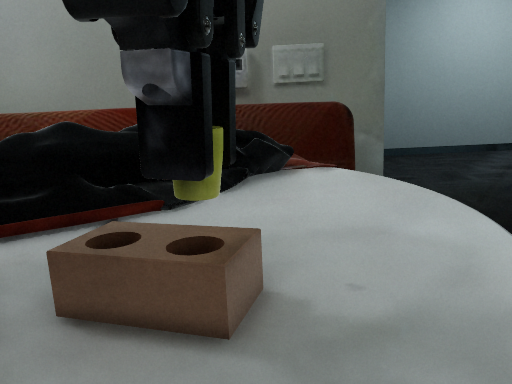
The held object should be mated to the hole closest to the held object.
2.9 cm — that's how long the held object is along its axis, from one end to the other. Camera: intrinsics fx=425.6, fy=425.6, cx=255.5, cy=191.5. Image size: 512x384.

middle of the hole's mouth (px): [195, 245]
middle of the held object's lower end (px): [197, 195]
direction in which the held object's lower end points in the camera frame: [-0.01, 0.97, 0.23]
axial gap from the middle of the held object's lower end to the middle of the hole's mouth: 0.0164 m
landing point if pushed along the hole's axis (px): [200, 240]
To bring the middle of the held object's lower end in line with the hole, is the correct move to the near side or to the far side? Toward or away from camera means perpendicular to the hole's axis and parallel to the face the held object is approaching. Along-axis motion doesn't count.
near side
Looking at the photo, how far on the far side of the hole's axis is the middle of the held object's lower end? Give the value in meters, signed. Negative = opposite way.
0.0045
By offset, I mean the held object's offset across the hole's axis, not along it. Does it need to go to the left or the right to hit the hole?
left
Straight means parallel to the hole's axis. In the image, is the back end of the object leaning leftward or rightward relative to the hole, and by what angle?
Rightward, 3°
